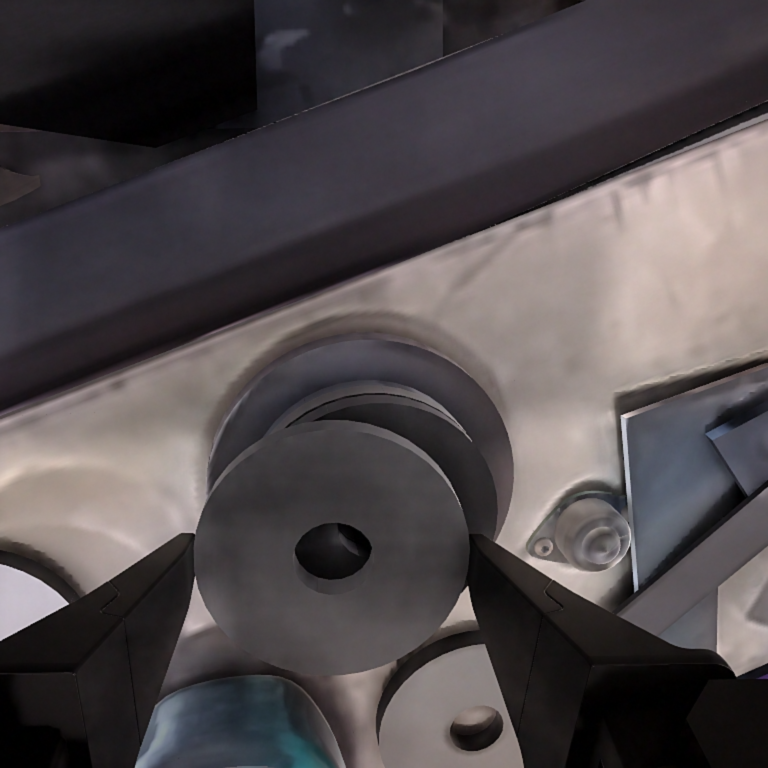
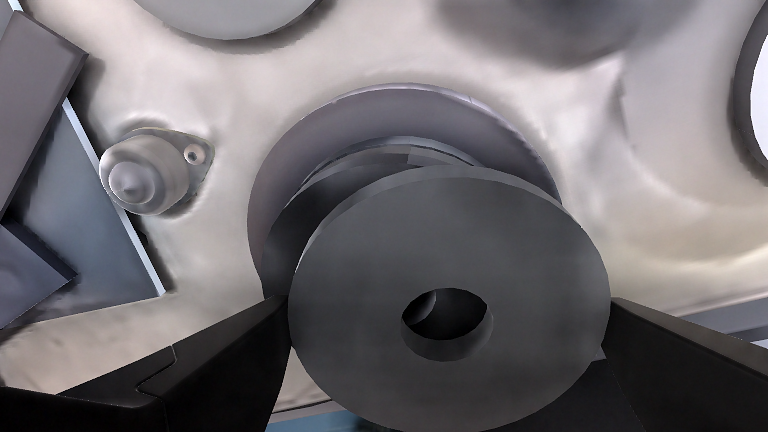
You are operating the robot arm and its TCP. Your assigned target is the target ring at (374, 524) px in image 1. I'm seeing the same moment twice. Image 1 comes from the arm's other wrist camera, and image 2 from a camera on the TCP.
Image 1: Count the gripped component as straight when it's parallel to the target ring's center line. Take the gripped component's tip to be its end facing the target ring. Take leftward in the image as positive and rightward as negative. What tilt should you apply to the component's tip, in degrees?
5°
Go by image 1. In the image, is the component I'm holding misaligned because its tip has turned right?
Yes
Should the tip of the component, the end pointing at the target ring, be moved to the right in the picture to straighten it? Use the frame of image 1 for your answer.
No
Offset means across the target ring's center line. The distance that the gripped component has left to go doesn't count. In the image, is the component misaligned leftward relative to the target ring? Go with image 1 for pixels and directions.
Yes
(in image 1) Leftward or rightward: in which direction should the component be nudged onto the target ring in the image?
Rightward
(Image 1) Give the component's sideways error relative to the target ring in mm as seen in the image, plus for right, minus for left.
-12.8 mm
